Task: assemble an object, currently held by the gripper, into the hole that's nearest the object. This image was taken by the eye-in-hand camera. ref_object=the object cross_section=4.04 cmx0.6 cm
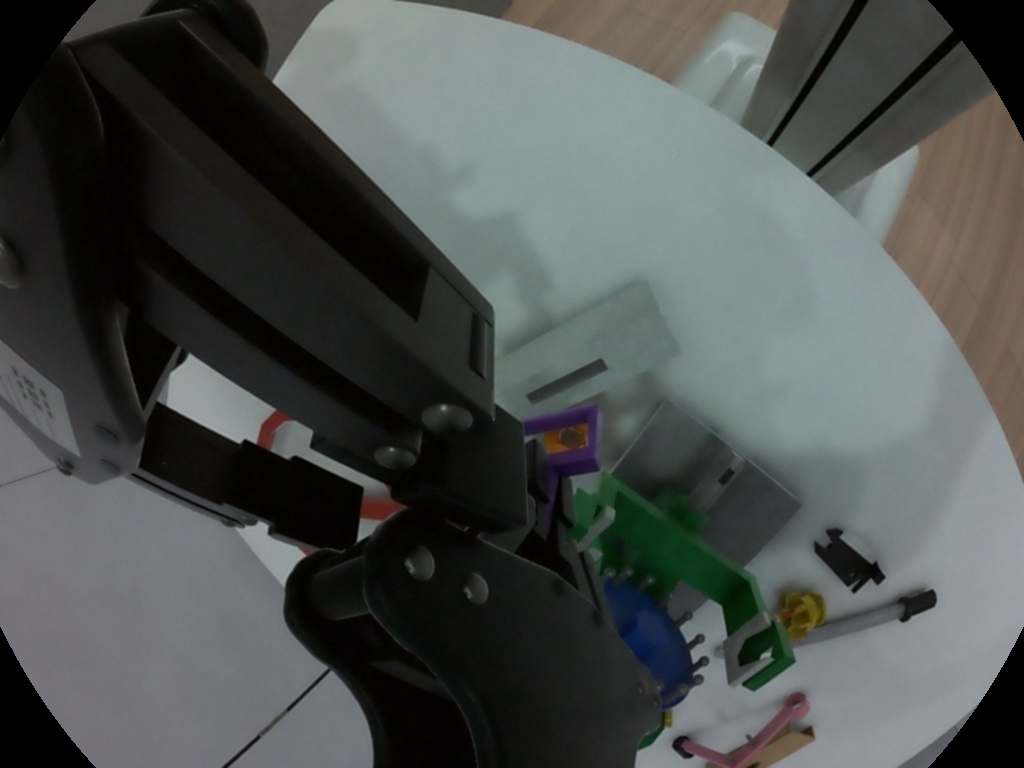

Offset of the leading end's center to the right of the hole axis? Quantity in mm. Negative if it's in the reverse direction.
-6.1
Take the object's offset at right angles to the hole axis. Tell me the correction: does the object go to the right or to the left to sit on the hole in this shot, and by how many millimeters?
To the right, 6.1 millimeters
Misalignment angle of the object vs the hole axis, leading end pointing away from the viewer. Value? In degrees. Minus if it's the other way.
-1
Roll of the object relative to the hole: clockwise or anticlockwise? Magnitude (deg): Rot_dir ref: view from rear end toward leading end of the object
12° clockwise
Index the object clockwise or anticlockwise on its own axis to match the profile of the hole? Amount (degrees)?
12° anticlockwise
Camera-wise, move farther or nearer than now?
Farther
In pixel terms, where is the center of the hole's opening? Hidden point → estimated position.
(565, 382)
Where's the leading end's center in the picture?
(544, 418)
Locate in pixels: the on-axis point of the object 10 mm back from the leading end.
(540, 437)
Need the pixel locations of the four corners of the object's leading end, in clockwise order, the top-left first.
(491, 424), (596, 400), (601, 412), (497, 434)
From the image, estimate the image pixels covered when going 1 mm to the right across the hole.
2.2
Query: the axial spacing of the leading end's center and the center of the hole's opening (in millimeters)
44.4
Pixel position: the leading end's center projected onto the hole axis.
(556, 448)
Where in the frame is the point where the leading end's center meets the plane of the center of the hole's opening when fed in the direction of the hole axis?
(555, 356)
